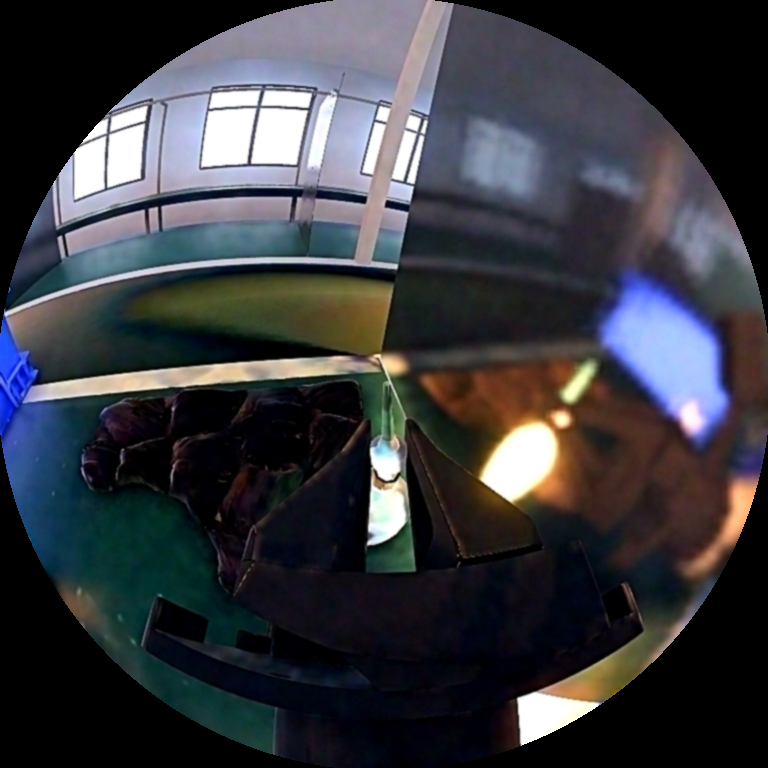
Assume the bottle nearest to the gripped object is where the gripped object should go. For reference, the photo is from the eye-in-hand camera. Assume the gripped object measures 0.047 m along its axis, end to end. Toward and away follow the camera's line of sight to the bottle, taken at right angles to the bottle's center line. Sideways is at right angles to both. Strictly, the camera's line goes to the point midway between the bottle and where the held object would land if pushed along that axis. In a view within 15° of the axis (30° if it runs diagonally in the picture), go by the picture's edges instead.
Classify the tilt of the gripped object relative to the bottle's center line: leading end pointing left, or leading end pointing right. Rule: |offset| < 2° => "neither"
Right
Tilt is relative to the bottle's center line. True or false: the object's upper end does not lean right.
true
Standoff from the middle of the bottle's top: 2 mm
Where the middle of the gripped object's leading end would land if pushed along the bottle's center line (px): (387, 462)
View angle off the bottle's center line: 31°
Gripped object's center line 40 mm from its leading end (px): (387, 398)
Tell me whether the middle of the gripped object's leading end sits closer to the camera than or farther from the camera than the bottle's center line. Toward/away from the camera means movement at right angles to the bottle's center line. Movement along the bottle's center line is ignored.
Farther
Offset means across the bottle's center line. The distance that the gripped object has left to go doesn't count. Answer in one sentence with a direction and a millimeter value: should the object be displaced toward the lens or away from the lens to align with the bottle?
It should be displaced 5 mm toward the lens.
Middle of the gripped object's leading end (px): (388, 459)
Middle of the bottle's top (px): (387, 471)
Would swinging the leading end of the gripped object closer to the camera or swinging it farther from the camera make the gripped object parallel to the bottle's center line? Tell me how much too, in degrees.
Closer, 6°
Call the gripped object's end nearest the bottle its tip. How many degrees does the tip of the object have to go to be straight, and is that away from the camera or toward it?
6°, toward the camera
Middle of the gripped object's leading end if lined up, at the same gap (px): (388, 469)
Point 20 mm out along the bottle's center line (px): (399, 447)
